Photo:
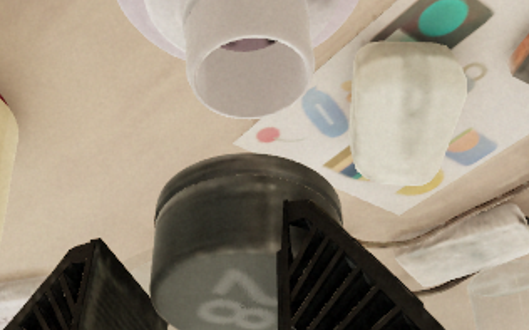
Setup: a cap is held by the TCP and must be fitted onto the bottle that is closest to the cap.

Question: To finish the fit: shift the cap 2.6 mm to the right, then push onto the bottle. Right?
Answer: Not yet. Tilt the cap's rear end 4 degrees to the right and 4 degrees away from the viewer, pivoting on its leading end. Then make that move, and push it straight on.
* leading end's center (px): (249, 212)
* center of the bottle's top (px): (251, 79)
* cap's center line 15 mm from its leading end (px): (247, 291)
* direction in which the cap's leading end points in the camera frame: [-0.01, -0.74, 0.67]
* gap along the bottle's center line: 31.0 mm
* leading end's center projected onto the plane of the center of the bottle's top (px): (238, 79)
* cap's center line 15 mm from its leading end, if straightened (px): (255, 294)
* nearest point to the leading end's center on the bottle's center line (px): (264, 212)
